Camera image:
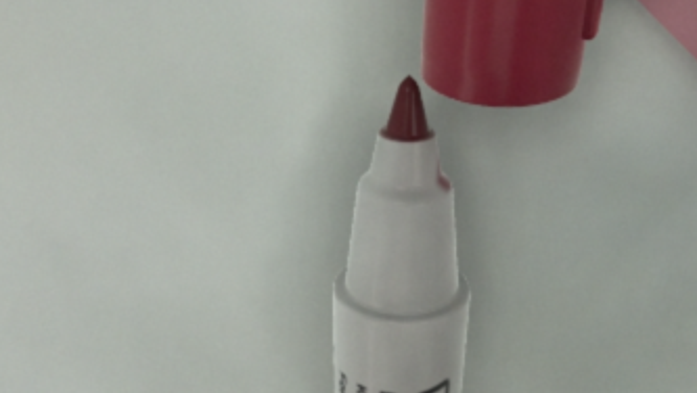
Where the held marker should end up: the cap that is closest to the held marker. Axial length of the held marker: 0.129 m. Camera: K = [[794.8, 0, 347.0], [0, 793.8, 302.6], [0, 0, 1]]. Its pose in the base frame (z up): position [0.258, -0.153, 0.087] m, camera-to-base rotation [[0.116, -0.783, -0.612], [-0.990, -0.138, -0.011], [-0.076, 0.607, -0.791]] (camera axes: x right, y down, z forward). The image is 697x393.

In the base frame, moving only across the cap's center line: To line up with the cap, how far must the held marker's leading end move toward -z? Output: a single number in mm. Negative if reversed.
-1.6

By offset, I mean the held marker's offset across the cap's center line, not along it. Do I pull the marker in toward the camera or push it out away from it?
Pull it in toward the camera, 1.1 mm.

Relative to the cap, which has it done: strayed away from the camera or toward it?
away

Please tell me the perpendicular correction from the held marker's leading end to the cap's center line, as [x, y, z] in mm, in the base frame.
[1.2, -8.8, 1.6]

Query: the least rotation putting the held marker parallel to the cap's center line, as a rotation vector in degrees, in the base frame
[1, -6, 0]

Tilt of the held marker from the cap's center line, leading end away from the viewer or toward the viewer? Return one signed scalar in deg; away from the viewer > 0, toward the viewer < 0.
6

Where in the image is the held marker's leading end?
(409, 74)

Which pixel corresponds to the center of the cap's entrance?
(498, 75)

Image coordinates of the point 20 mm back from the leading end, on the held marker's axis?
(402, 247)

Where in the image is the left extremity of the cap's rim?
(428, 73)

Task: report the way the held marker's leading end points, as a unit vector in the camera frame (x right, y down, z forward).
[0.00, -0.85, -0.53]

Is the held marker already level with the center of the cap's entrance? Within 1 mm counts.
yes

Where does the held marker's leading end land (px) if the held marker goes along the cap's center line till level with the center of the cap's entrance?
(409, 68)

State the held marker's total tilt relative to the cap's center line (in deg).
6°
